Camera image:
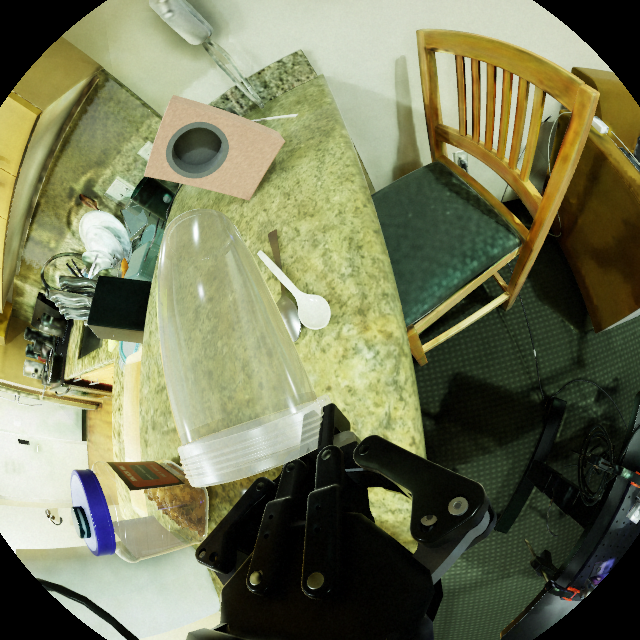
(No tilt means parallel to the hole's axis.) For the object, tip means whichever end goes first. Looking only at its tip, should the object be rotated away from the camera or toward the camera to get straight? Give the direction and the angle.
Away from the camera, 6°
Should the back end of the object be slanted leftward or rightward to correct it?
It should be slanted leftward.
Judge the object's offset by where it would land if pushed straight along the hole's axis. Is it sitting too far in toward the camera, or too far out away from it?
Too far in toward the camera
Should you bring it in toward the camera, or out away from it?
Out away from it
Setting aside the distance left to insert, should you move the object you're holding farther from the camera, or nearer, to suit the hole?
Farther
